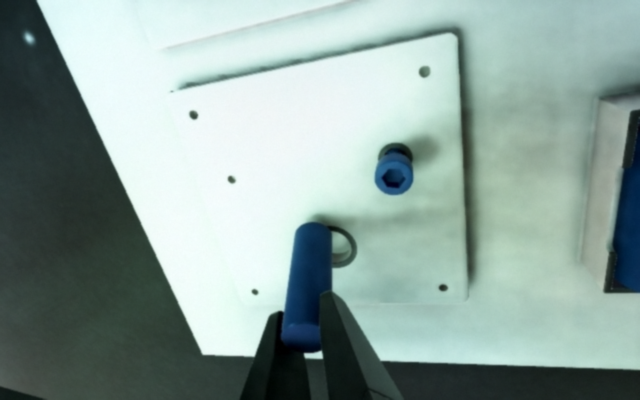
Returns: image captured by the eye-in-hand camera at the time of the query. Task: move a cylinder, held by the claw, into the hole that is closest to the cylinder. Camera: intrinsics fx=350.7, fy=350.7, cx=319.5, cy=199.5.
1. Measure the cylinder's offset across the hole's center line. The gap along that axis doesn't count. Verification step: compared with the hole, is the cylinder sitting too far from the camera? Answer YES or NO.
NO
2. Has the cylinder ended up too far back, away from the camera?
No
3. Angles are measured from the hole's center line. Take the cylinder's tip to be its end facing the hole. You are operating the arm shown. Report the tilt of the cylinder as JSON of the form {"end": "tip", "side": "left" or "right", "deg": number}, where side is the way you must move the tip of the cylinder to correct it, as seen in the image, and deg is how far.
{"end": "tip", "side": "right", "deg": 12}
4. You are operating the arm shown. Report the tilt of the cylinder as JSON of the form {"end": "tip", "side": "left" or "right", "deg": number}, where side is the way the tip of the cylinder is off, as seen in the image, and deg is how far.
{"end": "tip", "side": "left", "deg": 12}
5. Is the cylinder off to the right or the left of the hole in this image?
The left
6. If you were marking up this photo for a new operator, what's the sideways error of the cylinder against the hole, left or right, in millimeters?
Left, 9.4 mm
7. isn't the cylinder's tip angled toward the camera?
yes
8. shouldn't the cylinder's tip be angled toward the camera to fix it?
no
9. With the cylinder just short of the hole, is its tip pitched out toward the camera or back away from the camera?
Out toward the camera
